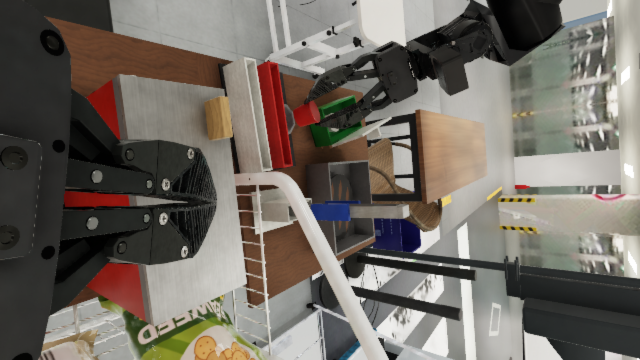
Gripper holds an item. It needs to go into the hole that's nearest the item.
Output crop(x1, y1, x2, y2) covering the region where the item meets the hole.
crop(240, 80, 340, 180)
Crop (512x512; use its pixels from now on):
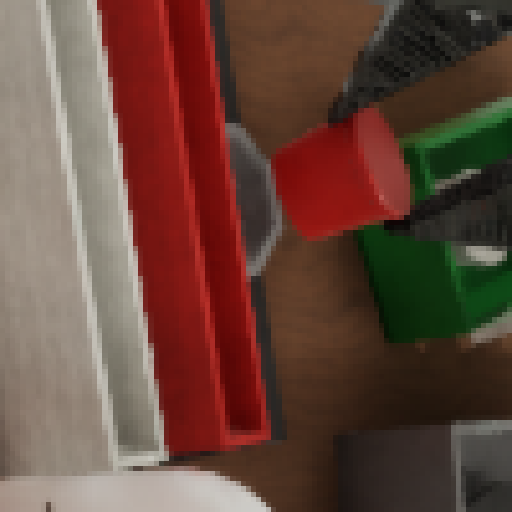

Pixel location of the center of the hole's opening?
(226, 200)

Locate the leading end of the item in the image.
(296, 194)

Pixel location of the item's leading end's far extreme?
(314, 192)

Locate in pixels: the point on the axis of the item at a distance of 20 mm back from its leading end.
(348, 173)

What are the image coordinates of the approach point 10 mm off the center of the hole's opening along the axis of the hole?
(247, 195)

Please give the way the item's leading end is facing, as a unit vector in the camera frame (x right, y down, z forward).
[-0.89, 0.27, 0.37]

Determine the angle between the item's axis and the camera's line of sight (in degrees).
68

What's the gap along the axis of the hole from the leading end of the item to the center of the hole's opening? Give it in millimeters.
30.8 mm

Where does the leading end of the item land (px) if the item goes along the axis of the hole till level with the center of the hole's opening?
(232, 209)

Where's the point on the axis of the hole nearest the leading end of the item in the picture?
(291, 185)

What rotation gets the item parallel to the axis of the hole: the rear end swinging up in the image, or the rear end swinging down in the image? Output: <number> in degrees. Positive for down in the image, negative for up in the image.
8

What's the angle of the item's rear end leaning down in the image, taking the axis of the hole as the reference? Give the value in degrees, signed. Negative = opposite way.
-8

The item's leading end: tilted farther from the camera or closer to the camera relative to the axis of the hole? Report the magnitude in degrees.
19° closer

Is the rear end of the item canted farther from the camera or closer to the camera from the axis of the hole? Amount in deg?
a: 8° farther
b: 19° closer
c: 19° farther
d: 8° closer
c

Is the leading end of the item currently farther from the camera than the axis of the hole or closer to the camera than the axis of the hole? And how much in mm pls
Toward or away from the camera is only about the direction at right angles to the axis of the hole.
Hard to tell from this view: somewhere between 1.0 mm closer and 11.0 mm farther. A closer look or another angle would help.
